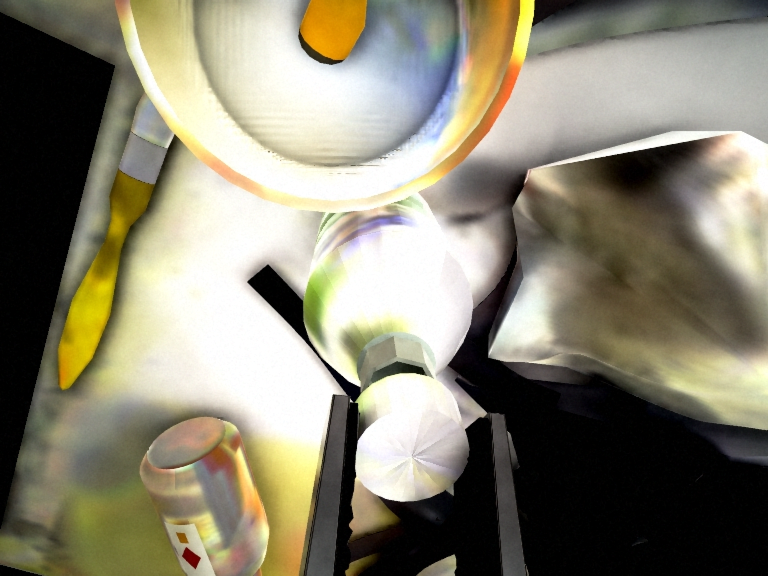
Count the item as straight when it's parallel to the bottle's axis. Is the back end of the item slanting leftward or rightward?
It slants rightward.
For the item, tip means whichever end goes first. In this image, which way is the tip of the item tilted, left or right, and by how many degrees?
Left, 3 degrees
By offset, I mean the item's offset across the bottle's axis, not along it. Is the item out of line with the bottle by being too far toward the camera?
Yes
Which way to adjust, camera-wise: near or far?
Far.
